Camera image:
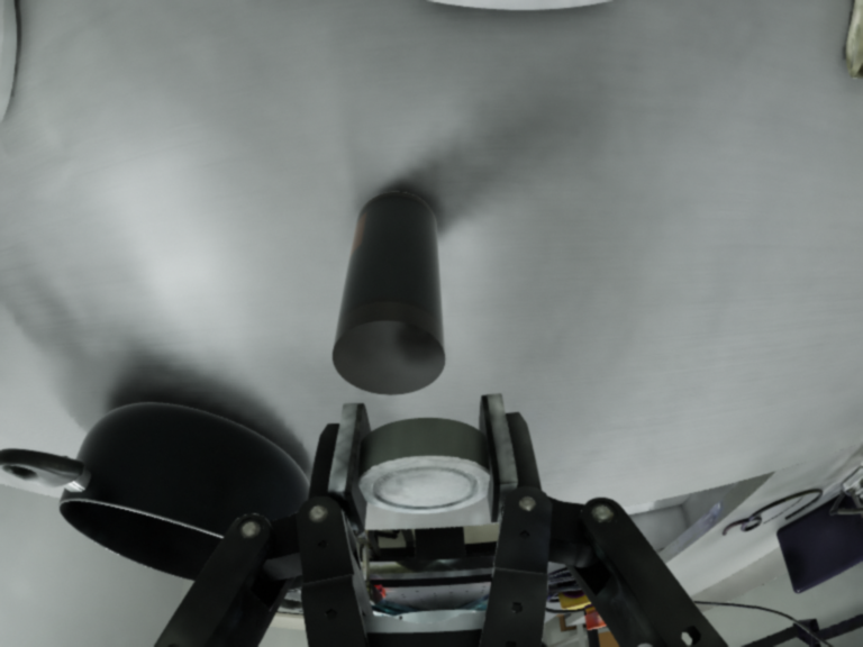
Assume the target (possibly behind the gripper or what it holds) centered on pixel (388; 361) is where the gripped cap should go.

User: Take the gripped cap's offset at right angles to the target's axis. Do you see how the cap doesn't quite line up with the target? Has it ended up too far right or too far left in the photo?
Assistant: It's ended up too far right.
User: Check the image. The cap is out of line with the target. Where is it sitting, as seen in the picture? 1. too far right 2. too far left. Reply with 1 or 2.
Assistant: 1
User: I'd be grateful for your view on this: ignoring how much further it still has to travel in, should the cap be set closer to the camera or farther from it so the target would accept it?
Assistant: closer
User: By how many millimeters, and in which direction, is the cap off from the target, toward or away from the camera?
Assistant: 2.5 mm away from the camera
